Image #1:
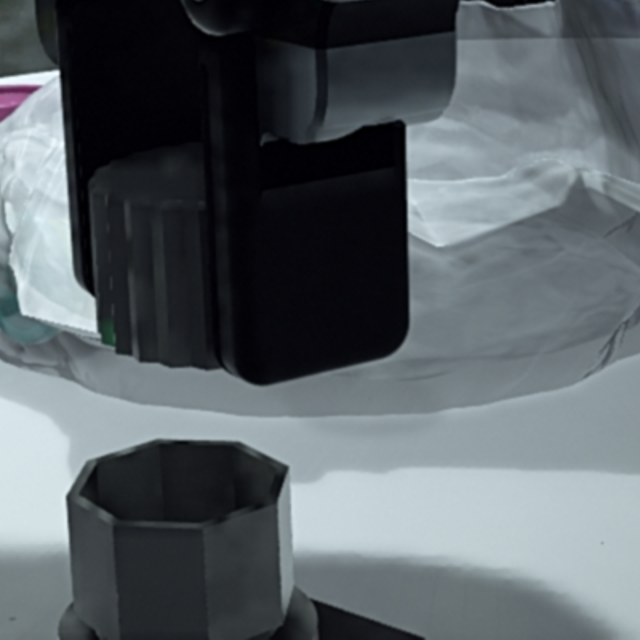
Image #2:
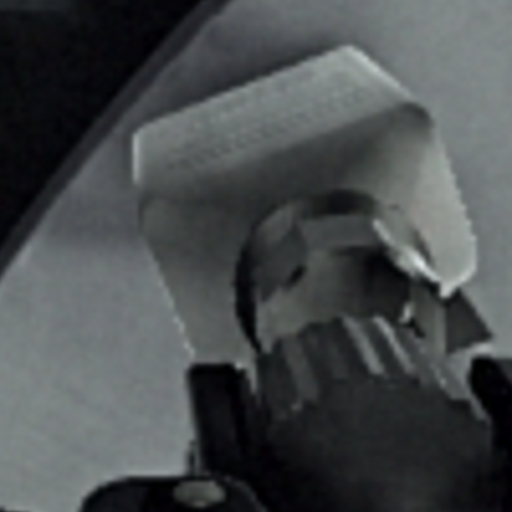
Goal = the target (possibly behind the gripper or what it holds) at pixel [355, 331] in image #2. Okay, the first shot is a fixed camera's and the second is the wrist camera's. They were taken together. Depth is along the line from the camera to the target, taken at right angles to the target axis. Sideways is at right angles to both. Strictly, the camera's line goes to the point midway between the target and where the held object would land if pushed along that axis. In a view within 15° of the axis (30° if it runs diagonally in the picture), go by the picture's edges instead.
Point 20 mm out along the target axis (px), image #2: (382, 386)
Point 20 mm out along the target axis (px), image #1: (171, 324)
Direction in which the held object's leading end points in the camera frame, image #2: [-0.01, -0.30, 0.95]
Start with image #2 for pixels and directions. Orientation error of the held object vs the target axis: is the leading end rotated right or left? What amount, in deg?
1° left
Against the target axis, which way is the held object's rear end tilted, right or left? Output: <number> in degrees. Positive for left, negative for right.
-1
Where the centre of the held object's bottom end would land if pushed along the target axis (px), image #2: (321, 372)
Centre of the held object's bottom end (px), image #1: (237, 322)
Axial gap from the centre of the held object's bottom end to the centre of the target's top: 20 mm
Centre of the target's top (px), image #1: (179, 480)
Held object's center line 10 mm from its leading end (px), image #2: (360, 466)
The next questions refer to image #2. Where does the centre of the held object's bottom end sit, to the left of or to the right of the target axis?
Left
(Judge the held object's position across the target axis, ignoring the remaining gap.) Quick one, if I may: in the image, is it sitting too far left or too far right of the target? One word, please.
left
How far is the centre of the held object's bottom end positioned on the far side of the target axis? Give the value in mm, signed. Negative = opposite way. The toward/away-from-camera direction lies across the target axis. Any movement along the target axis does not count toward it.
4
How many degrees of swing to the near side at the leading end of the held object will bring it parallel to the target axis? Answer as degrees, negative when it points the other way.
0
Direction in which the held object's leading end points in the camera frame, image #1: [0.06, 0.97, 0.23]
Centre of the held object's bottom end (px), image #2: (345, 431)
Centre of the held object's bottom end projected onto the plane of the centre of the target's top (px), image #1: (244, 481)
